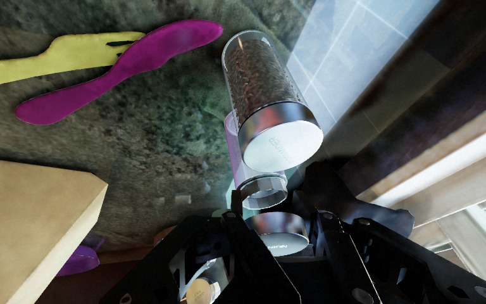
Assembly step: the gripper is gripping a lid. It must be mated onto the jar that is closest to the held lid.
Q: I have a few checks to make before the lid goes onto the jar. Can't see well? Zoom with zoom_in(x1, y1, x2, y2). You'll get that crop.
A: zoom_in(210, 130, 350, 270)
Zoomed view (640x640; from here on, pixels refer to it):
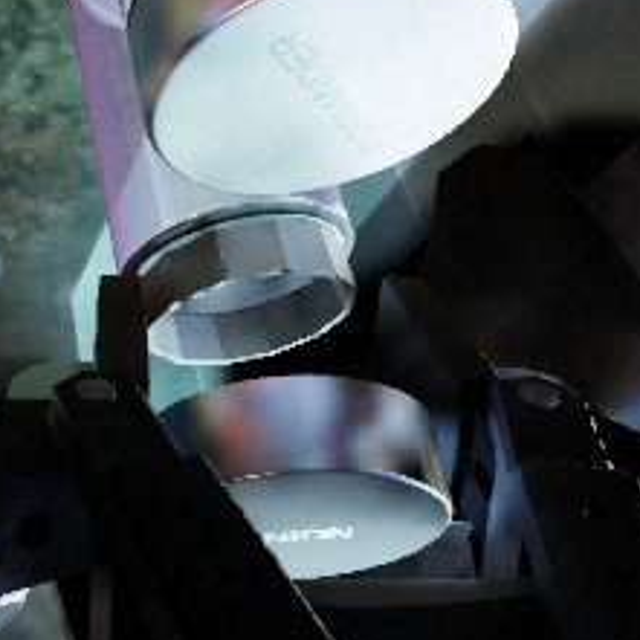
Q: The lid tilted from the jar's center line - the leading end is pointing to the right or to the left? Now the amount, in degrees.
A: 7.4 deg right
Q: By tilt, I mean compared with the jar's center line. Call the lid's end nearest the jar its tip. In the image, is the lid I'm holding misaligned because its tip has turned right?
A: Yes
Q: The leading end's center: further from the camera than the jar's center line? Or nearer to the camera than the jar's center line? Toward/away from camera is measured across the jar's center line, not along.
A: Nearer
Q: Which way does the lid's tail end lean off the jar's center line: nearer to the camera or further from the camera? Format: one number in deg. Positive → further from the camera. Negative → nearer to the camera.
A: -7.8
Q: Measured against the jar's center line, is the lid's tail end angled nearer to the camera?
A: Yes
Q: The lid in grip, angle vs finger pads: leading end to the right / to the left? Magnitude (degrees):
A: 0.0 deg
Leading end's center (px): (281, 443)
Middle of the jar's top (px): (251, 320)
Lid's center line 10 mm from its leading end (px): (290, 514)
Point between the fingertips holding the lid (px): (251, 328)
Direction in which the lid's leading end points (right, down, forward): [-0.03, -0.74, 0.68]
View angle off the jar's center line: 68.2 deg
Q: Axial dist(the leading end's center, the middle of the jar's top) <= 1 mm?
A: No
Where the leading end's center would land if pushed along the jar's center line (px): (241, 288)
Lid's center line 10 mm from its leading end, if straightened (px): (300, 515)
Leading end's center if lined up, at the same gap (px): (289, 467)
